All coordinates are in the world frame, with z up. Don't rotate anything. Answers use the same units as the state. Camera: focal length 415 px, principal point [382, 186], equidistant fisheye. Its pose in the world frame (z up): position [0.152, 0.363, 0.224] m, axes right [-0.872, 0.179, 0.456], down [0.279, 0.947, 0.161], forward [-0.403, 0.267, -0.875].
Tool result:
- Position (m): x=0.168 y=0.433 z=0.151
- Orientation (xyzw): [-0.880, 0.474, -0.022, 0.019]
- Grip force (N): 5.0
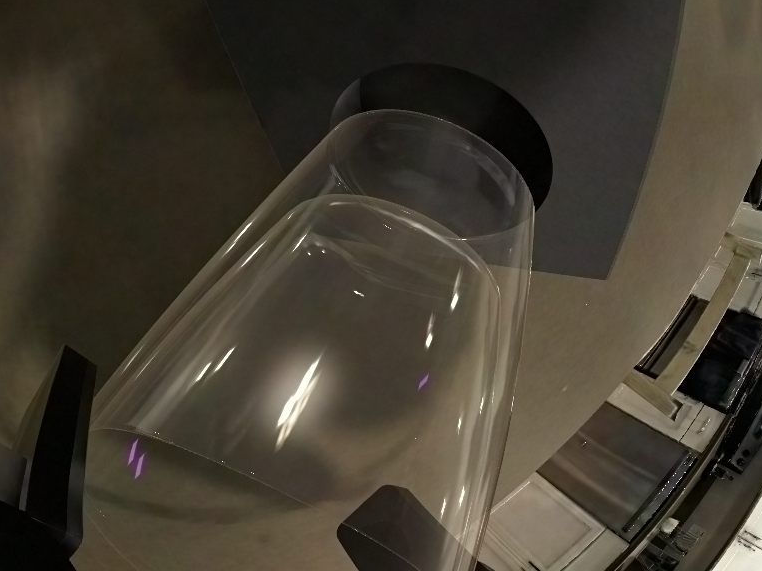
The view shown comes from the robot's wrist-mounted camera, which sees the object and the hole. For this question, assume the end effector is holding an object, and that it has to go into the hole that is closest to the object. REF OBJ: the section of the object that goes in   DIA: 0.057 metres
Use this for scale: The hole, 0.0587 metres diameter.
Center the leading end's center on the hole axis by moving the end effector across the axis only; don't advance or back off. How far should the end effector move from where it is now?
x=0.000 y=0.002 z=-0.002
